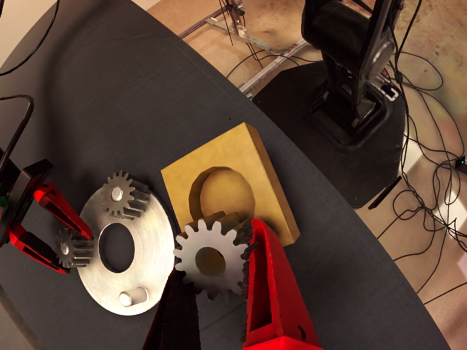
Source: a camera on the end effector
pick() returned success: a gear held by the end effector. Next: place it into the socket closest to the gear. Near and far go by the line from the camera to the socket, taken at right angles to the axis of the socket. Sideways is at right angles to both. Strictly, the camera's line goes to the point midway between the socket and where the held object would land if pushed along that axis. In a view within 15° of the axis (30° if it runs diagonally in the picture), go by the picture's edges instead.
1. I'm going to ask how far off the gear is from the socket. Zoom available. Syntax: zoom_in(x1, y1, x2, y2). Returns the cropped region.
zoom_in(130, 130, 350, 350)
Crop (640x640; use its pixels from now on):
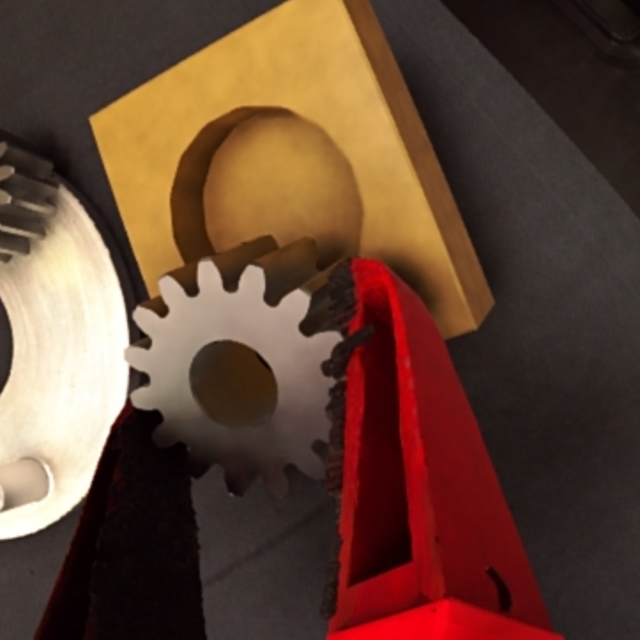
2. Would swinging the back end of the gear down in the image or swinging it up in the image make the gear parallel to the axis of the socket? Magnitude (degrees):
Up, 3°
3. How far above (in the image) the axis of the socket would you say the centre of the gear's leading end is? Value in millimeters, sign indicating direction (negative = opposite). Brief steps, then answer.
Leading end at [288, 340], socket at [259, 214]
Gap along the axis ≈ 5.0 mm
Pushed straight in, it lands at [299, 334]
Its miss has a component of 126.2 px down in the image
Scale that way ≈ 5.0 px/mm
Offset = 126.2 / 5.0 = 25.2 mm
Answer: -25.2
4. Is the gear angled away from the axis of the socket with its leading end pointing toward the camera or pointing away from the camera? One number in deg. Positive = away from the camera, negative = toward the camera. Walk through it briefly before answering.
Leading end at [288, 340]
20 mm back along its center line: [245, 375]
If it were straight, that would be at [236, 371]
The difference has a component of 6.7 px toward the camera
At about 4.9 px/mm, that's 6.7 / 4.9 = 1.4 mm
Its back end leans asin(1.4 / 20) = 4° that way, so its leading end points away from the camera
Answer: +4
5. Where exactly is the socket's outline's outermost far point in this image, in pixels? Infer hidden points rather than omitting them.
[177, 251]
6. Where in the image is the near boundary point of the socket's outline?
[353, 170]
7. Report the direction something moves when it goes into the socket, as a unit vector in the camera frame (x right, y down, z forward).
[0.42, 0.01, 0.91]
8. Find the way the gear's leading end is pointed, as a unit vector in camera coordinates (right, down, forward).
[0.34, -0.01, 0.94]
